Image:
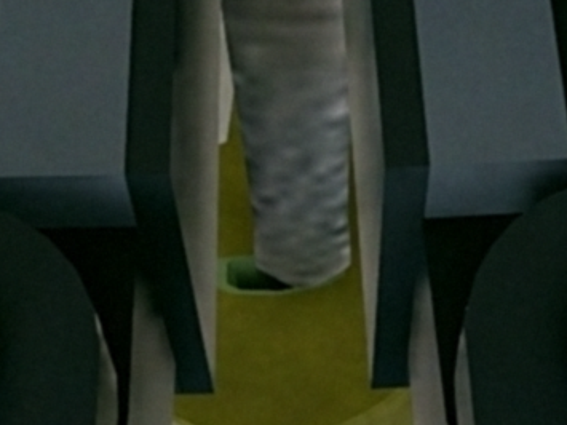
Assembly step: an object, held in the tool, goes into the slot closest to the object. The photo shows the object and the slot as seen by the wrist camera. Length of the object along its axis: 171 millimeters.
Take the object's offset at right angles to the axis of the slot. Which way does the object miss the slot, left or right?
right

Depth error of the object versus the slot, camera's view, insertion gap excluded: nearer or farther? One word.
nearer

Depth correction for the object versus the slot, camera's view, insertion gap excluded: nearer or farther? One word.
farther

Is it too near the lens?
Yes

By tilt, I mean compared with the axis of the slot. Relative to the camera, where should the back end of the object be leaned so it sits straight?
Away from the camera

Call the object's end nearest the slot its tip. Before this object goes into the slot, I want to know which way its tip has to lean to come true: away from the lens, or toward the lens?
Toward the lens

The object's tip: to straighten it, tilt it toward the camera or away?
Toward, by 13°.

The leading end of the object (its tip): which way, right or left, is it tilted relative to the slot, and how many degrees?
Left, 5°

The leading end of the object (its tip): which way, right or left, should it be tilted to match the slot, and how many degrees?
Right, 5°

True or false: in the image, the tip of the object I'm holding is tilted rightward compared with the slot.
False
